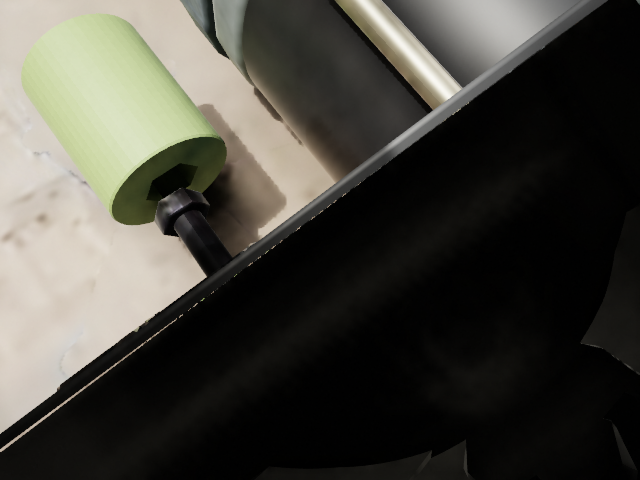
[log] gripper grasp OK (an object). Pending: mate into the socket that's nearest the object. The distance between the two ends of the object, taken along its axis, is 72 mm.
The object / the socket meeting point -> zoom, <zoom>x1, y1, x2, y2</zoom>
<zoom>90, 130, 280, 320</zoom>
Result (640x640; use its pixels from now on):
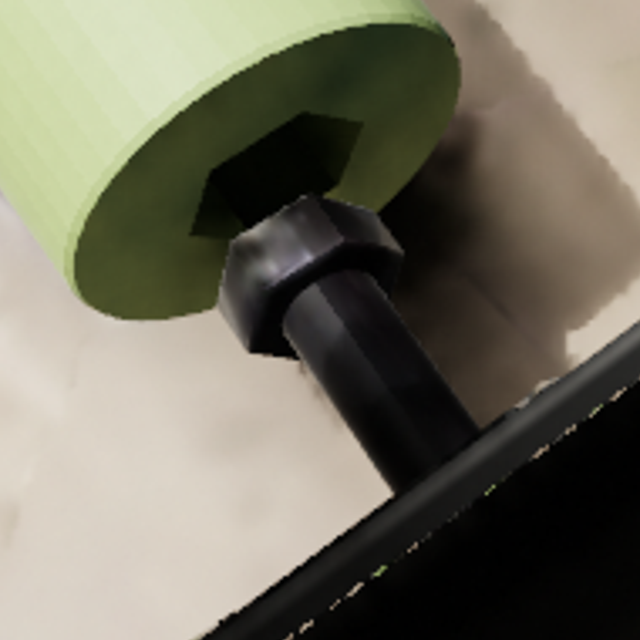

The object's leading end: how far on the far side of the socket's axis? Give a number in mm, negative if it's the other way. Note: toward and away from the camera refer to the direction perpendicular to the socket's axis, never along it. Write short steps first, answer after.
Leading end at (292, 253), socket at (277, 178)
Gap along the axis ≈ 3.8 mm
Pushed straight in, it lands at (263, 214)
Its miss has a component of 22.1 px to the far side
Scale that way ≈ 6.13 px/mm
Offset = 22.1 / 6.13 = 3.6 mm
=> 3.6

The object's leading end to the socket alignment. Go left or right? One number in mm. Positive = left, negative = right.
-2.3

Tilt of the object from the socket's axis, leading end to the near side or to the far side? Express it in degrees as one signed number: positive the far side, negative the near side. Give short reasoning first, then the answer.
If it were straight, the object would be seen about 66° from end-on
It's seen about 56° from end-on
Its rear end leans 66 - 56 = 10° to the near side, so its leading end points to the far side
=> 10

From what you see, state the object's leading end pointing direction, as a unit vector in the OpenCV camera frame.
[-0.58, -0.72, 0.38]

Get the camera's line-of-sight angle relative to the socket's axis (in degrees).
64

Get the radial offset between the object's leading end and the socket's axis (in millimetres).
4.3
